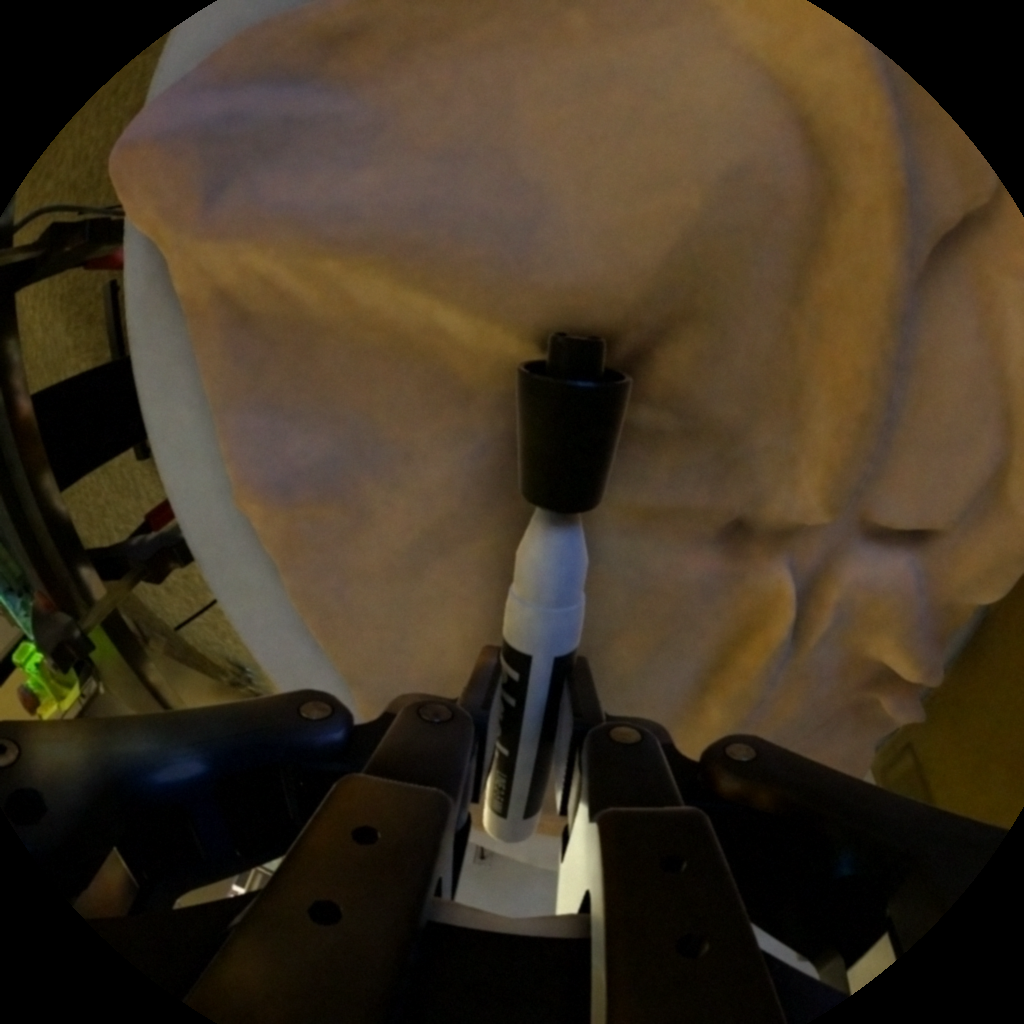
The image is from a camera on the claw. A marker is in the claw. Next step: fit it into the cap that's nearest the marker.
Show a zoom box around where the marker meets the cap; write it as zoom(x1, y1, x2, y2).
zoom(440, 470, 740, 770)
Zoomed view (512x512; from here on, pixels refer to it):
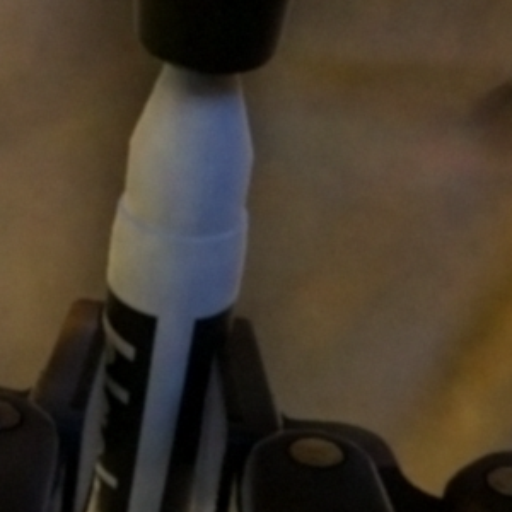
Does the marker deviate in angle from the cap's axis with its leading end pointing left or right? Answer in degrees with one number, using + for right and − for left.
0
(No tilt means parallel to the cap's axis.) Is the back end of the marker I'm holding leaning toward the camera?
Yes.
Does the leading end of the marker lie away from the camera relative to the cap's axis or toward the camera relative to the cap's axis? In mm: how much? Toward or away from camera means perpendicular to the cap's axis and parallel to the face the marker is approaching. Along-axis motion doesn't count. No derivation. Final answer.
Away, 0.1 mm
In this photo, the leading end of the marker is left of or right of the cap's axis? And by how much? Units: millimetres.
Left, 0.2 mm
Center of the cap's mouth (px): (207, 38)
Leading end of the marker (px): (202, 64)
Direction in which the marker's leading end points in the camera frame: [0.09, -0.96, -0.28]
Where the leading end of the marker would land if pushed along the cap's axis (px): (205, 37)
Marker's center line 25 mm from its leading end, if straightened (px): (180, 227)
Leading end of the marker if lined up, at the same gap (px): (203, 65)
